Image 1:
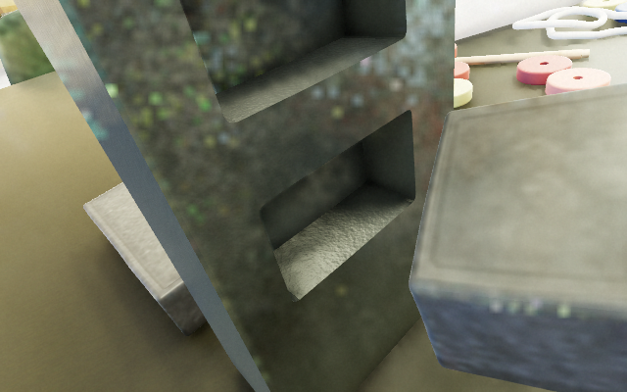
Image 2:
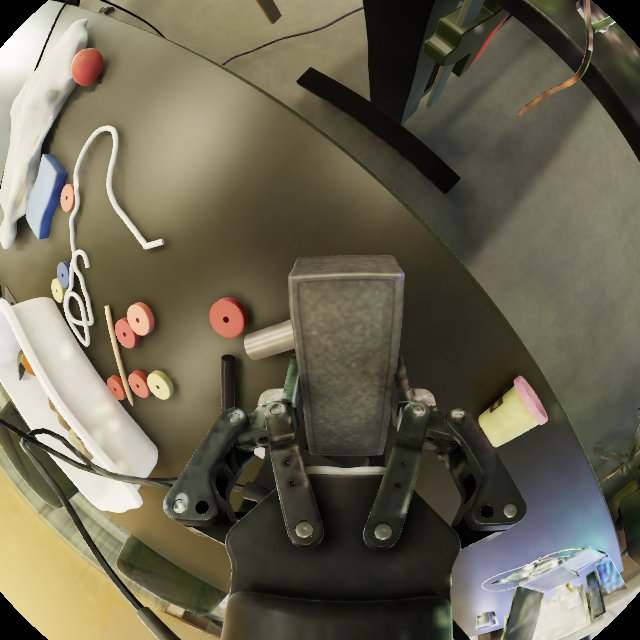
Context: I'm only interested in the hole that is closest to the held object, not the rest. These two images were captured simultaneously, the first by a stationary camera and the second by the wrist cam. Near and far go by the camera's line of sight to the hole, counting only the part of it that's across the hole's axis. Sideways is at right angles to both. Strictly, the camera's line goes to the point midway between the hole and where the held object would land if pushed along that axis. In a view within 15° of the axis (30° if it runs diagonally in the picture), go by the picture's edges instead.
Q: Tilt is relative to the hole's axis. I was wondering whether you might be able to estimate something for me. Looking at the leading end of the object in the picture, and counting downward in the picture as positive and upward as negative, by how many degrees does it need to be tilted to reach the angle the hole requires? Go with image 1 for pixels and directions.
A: -23.0°

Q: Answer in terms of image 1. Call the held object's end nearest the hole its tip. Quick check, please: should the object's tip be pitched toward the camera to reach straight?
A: No

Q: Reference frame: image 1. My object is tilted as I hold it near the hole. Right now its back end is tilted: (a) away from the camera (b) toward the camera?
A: a

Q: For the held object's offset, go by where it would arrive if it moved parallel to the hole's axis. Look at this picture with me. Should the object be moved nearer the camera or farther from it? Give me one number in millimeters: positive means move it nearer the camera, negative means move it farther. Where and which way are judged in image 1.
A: +1.6 mm

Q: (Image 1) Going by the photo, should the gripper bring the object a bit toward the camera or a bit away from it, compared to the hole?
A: A bit toward the camera, 1.6 mm.

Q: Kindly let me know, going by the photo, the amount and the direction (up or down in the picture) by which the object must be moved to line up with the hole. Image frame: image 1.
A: Down, 2.7 mm
